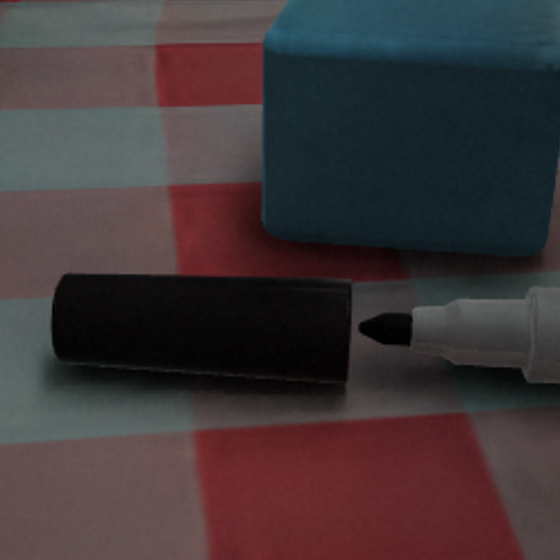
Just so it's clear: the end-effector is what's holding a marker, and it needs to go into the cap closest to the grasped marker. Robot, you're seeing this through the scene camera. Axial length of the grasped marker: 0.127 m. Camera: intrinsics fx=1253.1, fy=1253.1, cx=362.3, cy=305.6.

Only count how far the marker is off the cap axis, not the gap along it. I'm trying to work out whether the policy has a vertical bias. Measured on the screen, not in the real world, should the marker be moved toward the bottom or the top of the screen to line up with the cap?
Bottom
